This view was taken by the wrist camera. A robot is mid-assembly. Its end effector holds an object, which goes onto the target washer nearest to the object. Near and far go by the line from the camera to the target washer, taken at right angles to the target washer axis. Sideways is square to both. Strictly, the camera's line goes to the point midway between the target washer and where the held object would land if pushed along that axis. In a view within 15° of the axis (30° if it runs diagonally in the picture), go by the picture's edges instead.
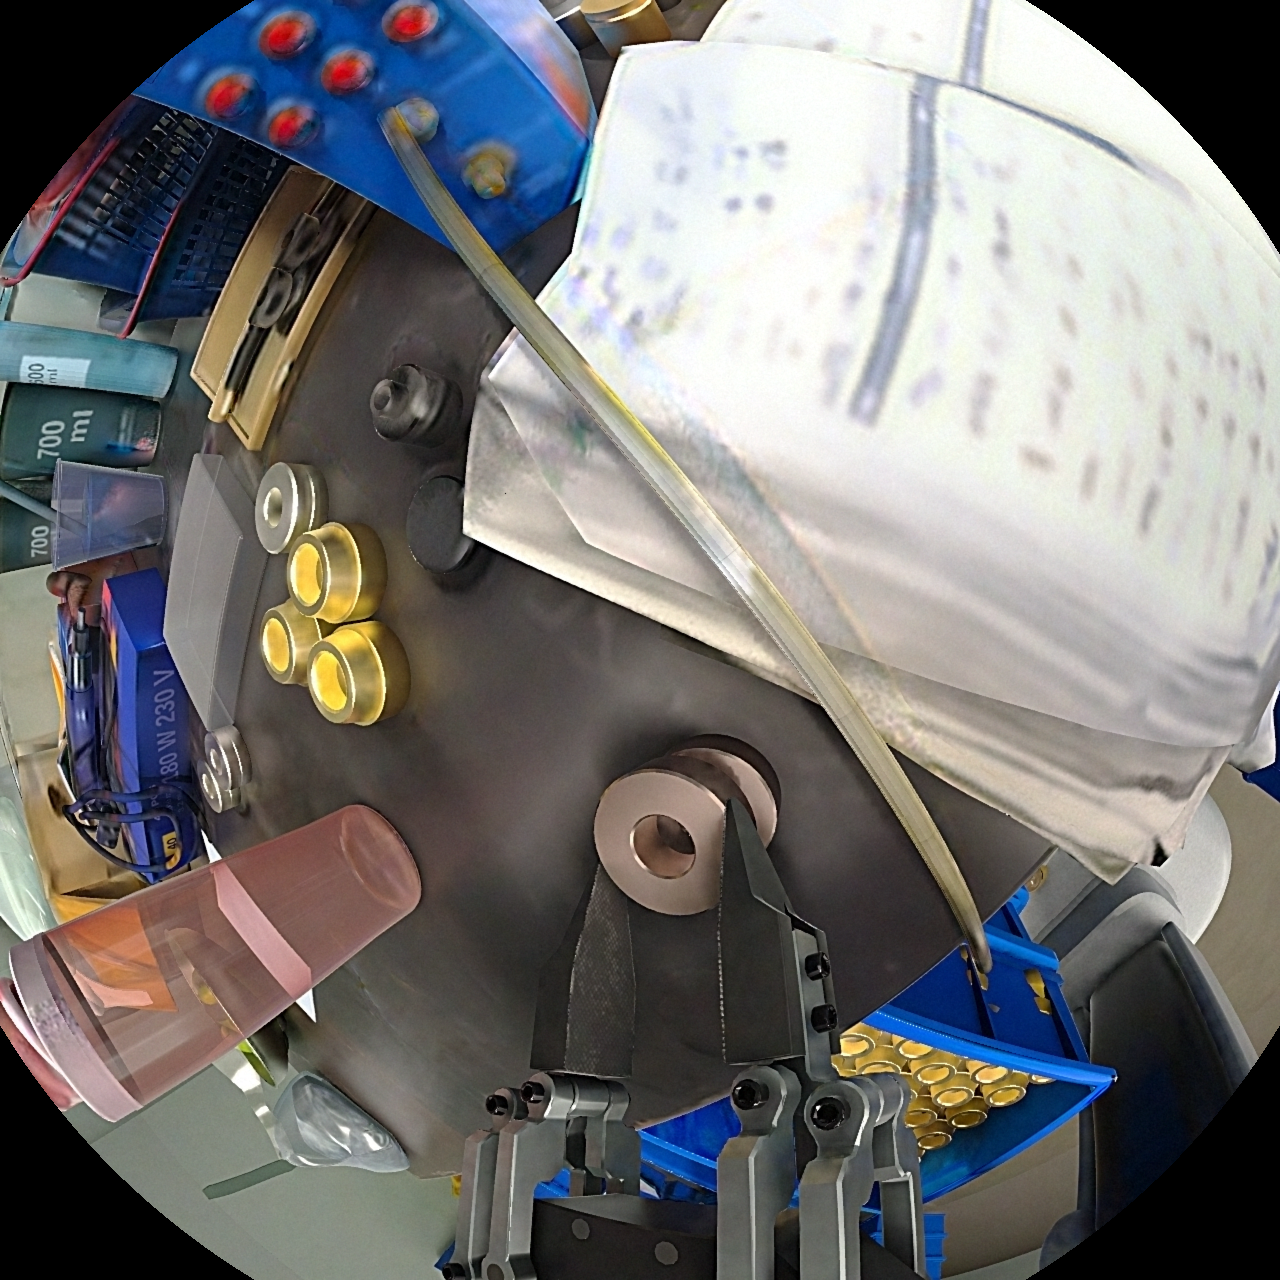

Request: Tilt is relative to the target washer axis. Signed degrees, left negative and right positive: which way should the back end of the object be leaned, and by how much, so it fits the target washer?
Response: +8°
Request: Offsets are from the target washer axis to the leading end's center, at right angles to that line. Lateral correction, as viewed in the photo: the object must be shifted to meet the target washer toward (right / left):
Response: Right
